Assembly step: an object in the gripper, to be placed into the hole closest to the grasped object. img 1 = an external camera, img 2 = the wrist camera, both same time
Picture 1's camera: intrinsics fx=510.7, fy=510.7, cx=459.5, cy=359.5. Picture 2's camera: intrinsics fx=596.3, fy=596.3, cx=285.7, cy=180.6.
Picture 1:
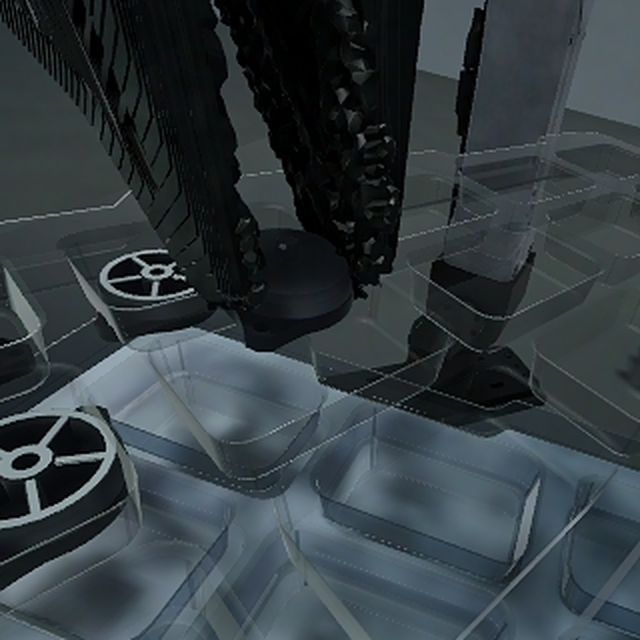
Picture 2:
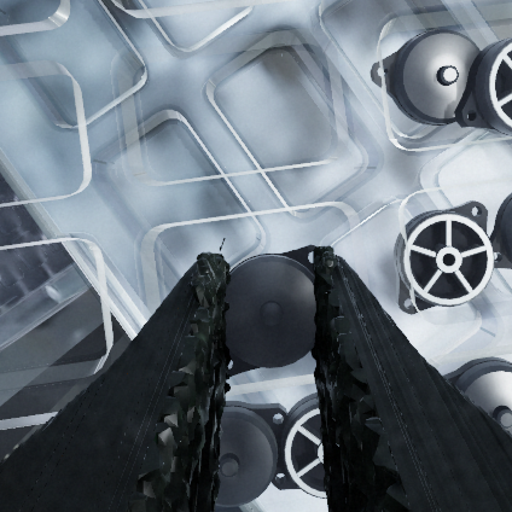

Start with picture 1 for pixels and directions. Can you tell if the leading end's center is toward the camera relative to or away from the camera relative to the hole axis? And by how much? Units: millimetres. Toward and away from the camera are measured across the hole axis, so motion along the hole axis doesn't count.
Away, 2.2 mm
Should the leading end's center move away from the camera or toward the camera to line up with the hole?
Toward
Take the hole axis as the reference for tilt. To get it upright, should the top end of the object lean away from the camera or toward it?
away
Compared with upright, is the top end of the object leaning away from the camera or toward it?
toward
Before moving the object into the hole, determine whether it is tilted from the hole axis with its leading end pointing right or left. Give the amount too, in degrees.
Left, 2°
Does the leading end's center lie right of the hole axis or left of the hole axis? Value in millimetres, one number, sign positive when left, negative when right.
3.6
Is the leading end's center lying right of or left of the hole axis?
Left
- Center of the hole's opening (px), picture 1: (313, 336)
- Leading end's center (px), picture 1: (288, 292)
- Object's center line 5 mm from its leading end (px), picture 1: (288, 264)
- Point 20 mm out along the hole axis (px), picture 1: (313, 216)
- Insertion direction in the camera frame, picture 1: [-0.17, 0.77, 0.62]
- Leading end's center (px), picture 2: (270, 308)
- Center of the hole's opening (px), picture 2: (257, 282)
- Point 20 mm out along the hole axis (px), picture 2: (256, 302)
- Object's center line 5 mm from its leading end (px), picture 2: (271, 311)
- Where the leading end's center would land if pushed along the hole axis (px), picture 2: (270, 301)
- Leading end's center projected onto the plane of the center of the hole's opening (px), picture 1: (289, 328)
